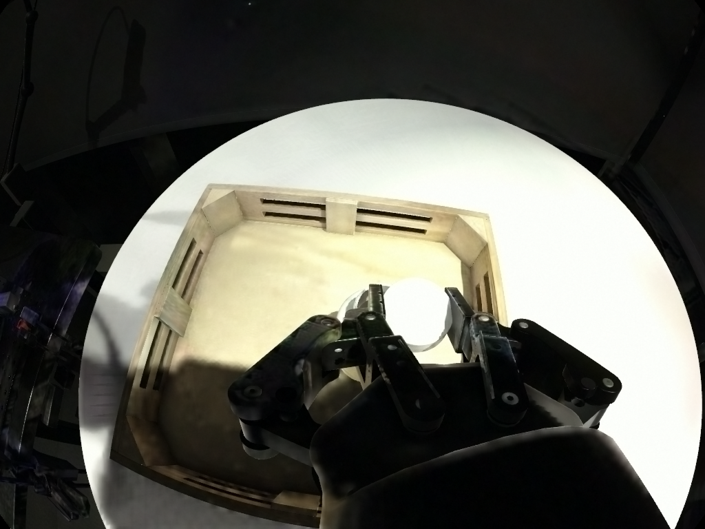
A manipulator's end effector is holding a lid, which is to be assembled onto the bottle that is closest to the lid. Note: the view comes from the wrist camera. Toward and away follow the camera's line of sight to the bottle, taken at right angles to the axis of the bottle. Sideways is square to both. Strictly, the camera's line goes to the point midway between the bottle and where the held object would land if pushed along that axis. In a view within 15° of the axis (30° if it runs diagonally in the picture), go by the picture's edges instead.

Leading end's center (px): (413, 318)
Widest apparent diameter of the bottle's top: 60 px
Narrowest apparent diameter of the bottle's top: 53 px
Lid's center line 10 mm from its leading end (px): (417, 310)
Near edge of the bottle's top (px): (371, 334)
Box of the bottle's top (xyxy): [354, 282, 413, 337]
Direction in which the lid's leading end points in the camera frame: [0.00, 0.57, 0.82]
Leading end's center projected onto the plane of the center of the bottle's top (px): (411, 322)
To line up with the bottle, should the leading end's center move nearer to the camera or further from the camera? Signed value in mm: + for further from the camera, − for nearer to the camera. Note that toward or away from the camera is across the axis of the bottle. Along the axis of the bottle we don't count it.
1
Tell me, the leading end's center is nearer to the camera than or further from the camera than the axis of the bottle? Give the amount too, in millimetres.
Nearer, 1 mm
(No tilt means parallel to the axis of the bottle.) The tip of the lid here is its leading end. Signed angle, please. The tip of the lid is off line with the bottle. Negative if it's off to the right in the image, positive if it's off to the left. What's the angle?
-3°
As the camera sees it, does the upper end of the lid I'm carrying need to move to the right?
Yes
